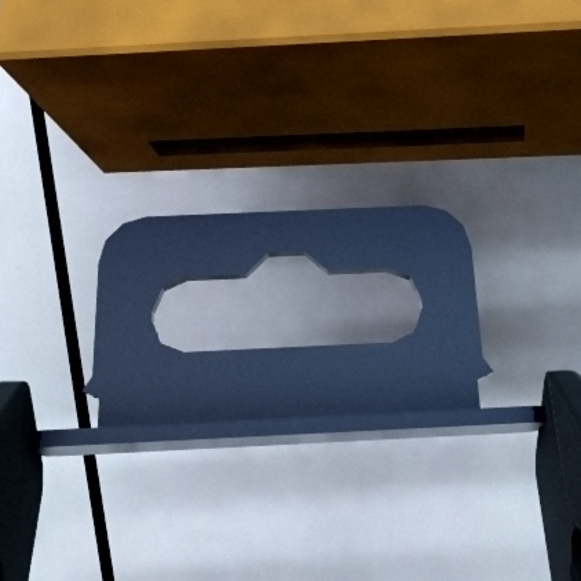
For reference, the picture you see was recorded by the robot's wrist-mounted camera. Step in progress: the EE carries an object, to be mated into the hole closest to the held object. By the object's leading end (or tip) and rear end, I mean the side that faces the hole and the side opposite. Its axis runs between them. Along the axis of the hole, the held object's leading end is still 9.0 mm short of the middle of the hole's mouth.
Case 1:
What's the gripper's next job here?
Tilt the object's rear end 4 deg left, pivoting on its leading end. Twist it 9 deg counterclockwise, as seen from its rear end. Move the object 5 mm right. Then push it straight in.
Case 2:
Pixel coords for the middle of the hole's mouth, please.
(334,141)
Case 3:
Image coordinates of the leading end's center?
(285,213)
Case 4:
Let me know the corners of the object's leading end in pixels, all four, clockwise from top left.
(115,217), (452,204), (450,208), (118,222)
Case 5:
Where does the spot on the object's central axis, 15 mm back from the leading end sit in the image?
(288,348)
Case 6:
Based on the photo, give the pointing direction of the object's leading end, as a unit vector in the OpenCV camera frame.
[-0.05, -0.90, 0.43]
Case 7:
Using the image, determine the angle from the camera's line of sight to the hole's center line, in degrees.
67 deg
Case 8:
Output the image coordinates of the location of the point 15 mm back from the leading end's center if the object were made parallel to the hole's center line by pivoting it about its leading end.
(279,348)
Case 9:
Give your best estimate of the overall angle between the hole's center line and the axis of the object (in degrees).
4 deg
